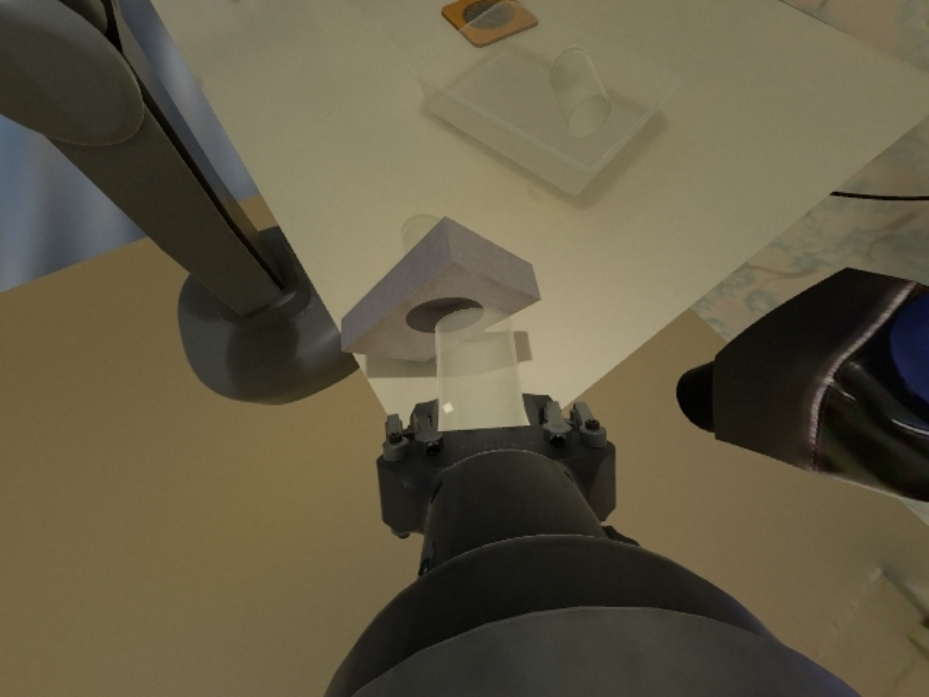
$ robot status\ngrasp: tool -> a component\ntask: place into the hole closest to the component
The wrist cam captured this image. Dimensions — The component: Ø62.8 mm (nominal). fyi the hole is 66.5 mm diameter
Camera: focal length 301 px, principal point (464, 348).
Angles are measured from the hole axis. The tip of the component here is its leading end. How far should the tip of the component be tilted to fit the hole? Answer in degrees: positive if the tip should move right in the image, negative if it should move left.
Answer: -4°

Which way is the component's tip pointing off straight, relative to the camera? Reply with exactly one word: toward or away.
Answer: away

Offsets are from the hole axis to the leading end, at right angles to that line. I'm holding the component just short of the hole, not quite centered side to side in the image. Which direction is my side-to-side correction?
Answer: Leftward.

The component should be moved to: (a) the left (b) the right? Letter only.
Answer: a
